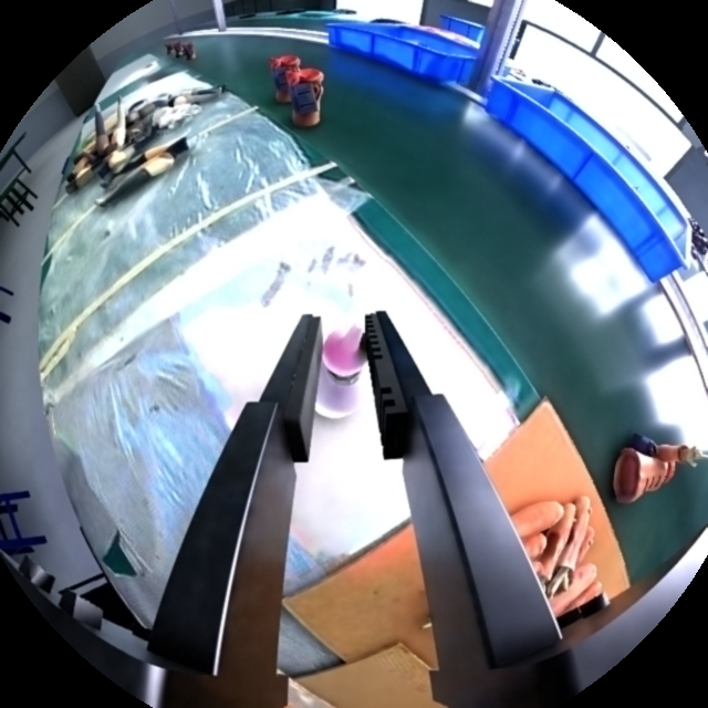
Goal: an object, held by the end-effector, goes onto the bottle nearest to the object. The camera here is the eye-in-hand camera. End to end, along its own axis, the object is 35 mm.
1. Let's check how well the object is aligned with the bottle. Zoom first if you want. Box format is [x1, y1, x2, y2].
[260, 300, 390, 430]
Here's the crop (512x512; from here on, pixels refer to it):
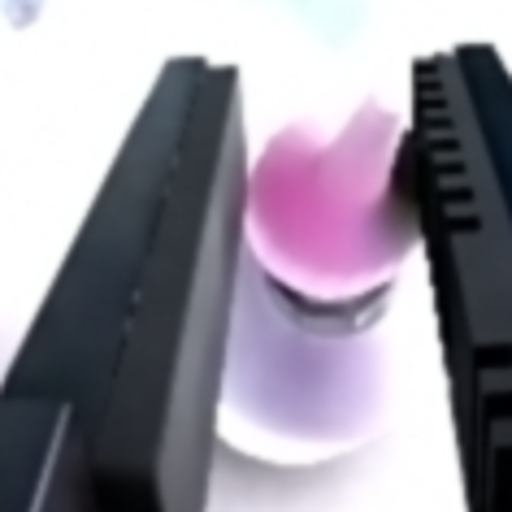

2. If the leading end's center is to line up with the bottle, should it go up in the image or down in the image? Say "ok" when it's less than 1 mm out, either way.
Down

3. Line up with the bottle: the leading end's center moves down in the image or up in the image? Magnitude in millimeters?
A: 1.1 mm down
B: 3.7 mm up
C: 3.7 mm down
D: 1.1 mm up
C

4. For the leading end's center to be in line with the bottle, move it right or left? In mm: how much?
Right, 0.2 mm

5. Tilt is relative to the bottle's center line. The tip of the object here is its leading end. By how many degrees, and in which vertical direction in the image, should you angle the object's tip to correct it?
3° down

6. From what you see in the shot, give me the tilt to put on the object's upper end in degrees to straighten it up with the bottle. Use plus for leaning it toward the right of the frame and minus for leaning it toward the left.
-6°

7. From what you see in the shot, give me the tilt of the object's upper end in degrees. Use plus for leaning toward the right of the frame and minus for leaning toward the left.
6°
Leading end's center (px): (330, 213)
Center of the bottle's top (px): (331, 257)
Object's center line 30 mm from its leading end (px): (374, 115)

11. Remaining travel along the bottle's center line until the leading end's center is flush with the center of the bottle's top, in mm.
Can't tell exactly from nearly end-on: about 0 to 11 mm. A look from the side would help.
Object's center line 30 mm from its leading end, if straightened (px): (332, 92)
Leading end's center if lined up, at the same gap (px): (331, 251)
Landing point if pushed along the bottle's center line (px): (330, 220)
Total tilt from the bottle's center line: 6°
